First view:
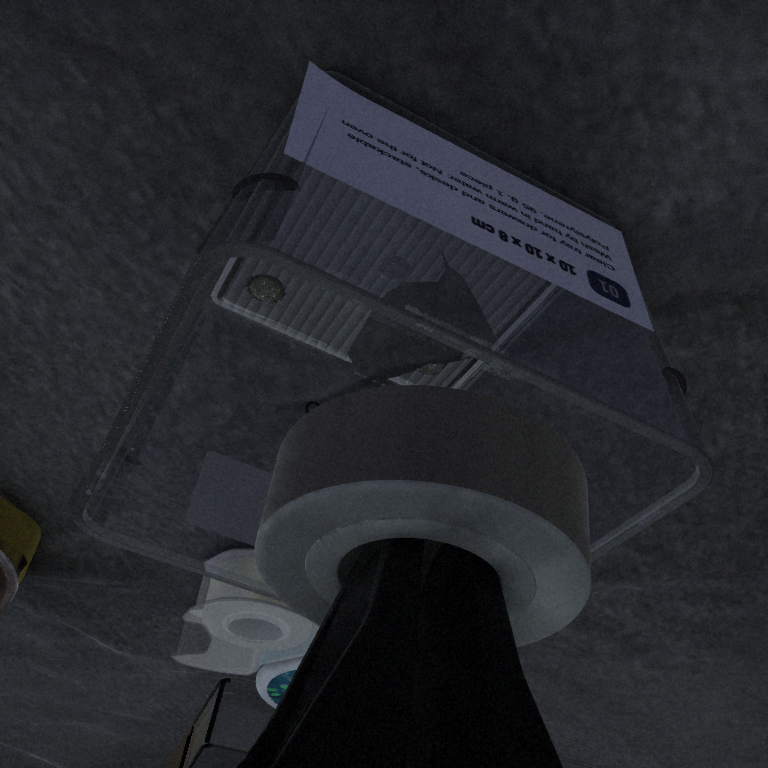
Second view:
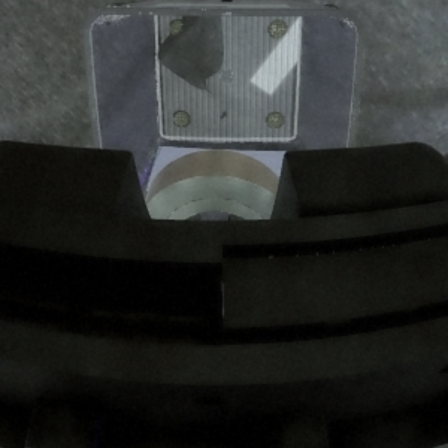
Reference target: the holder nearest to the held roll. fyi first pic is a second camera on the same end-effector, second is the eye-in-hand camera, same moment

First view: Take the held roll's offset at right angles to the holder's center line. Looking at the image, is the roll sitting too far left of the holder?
No
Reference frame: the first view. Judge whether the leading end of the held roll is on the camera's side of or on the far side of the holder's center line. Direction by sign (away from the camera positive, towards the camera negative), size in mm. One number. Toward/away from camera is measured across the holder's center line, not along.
-21.8
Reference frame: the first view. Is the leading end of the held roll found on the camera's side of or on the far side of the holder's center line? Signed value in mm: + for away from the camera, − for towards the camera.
-21.8
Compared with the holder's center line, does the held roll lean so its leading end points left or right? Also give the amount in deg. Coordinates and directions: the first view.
1° right
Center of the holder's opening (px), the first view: [361, 502]
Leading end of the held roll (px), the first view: [429, 486]
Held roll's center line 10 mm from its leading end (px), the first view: [424, 536]
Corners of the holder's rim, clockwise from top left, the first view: [221, 241], [719, 470], [442, 651], [74, 527]
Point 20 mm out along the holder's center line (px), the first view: [349, 592]
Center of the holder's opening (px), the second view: [222, 141]
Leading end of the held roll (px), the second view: [217, 209]
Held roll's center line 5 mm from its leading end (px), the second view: [216, 217]
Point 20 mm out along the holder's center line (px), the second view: [220, 169]
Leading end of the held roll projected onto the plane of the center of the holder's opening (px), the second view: [218, 195]
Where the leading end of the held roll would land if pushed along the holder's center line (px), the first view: [432, 442]
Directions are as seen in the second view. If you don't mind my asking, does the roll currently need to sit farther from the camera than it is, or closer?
closer
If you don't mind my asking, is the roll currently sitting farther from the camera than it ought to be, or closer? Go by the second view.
farther
